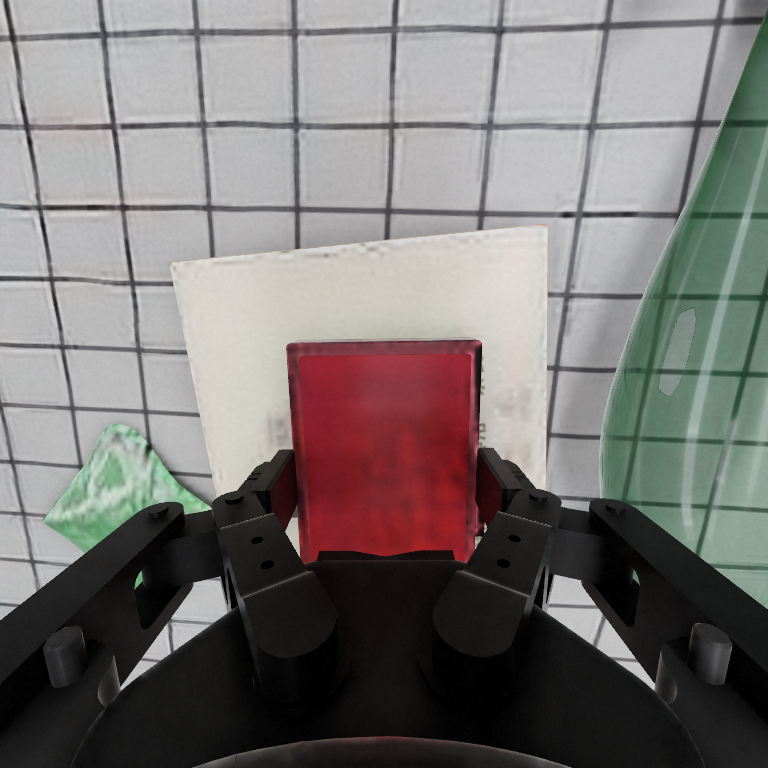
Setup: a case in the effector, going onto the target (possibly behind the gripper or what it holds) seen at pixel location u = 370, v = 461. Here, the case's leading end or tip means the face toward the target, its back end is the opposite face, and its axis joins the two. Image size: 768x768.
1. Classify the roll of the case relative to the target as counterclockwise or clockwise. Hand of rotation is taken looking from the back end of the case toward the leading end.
Clockwise
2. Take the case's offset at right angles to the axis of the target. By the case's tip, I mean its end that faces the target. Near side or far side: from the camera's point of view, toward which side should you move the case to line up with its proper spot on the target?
Far side
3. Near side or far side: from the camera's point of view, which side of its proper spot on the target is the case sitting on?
Near side
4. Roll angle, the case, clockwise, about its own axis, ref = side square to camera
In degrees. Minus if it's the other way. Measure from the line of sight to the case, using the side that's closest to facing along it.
0
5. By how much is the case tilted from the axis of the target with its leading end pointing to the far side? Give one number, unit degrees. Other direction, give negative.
2
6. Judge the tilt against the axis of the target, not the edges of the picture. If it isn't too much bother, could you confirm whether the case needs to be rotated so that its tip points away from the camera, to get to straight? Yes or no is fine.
No
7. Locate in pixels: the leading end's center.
x=386, y=477
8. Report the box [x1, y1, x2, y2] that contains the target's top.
[166, 220, 549, 633]
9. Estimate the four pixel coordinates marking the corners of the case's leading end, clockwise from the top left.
x=293, y=339, x=475, y=336, x=465, y=596, x=310, y=598
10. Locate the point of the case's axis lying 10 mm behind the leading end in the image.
x=386, y=488
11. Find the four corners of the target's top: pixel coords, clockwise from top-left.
x=166, y=261, x=549, y=220, x=546, y=632, x=242, y=633
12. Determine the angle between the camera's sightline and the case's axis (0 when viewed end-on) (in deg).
26 degrees
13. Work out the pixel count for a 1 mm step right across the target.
2.0
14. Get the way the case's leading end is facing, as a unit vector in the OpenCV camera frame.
[0.00, -0.20, 0.98]
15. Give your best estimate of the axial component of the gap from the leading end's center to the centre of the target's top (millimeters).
18.9 mm
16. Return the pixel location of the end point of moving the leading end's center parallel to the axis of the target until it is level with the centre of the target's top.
x=389, y=459
